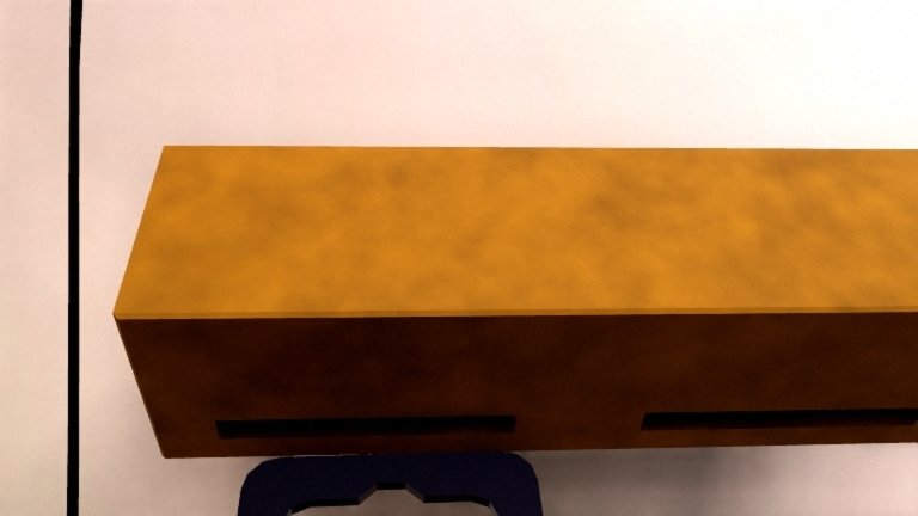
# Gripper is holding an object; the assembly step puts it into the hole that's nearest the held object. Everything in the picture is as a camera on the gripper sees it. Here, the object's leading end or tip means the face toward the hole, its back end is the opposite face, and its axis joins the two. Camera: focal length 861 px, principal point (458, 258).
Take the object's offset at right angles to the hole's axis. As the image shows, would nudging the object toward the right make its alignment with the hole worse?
Yes
